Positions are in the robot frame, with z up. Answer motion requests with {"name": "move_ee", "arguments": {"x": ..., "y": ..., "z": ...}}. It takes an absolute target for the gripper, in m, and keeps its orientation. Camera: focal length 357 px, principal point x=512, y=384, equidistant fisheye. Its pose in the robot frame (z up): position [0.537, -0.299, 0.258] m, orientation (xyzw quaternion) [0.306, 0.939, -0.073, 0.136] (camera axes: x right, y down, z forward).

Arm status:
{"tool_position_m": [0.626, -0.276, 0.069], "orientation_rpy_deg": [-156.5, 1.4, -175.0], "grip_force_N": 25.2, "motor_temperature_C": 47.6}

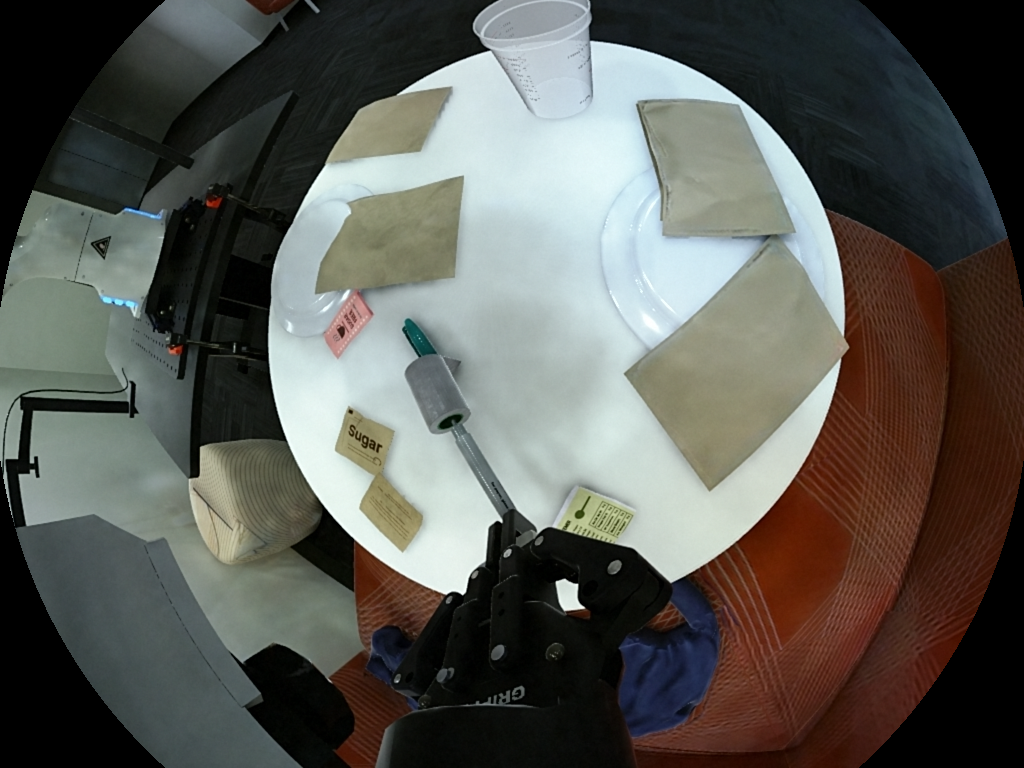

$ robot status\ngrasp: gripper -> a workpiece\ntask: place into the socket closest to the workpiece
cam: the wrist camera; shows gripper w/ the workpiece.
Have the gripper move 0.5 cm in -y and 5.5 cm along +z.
{"name": "move_ee", "arguments": {"x": 0.626, "y": -0.281, "z": 0.124}}

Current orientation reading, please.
[-156.5, 1.4, -175.0]
